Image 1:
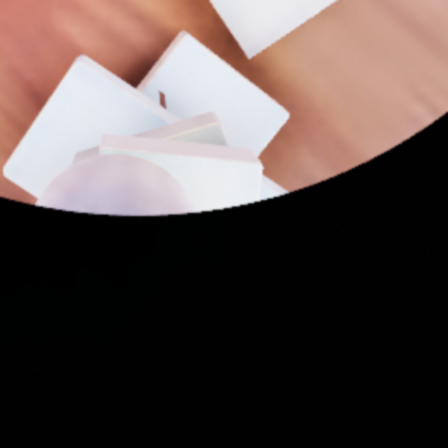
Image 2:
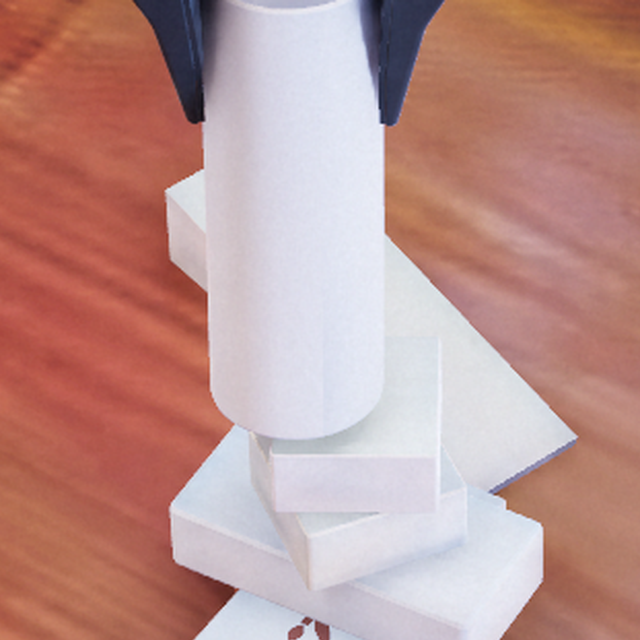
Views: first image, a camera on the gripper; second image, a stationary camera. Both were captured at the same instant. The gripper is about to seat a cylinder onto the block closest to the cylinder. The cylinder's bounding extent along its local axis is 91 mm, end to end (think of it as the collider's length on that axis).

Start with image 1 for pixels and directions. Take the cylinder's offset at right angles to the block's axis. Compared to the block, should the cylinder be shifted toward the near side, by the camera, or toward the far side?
Toward the far side, 1 mm.
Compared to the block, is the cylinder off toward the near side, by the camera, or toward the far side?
Toward the near side, 1 mm.
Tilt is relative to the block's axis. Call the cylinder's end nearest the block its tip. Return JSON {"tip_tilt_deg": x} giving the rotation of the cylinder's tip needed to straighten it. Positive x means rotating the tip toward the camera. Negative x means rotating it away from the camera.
{"tip_tilt_deg": 5}
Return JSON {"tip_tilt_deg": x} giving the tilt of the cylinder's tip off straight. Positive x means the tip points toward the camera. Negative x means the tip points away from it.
{"tip_tilt_deg": -5}
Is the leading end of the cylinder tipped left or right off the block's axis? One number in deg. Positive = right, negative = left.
-1
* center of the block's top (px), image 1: x=172, y=236
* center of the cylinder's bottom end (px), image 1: x=114, y=239
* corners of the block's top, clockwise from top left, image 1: x=98, y=145, x=264, y=162, x=244, y=325, x=82, y=309
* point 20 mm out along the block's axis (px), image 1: x=177, y=271
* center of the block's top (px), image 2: x=356, y=394
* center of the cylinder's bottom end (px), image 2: x=297, y=386
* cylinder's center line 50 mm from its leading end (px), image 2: x=289, y=157
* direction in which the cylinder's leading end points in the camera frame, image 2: [0.00, 0.76, 0.65]
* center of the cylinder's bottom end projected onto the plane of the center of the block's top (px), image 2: x=297, y=397
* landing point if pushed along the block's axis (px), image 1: x=114, y=235
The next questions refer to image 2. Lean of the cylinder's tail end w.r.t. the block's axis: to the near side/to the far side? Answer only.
far side
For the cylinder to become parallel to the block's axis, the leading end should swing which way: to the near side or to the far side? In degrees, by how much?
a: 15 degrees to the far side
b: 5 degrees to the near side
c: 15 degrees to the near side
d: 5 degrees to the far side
d
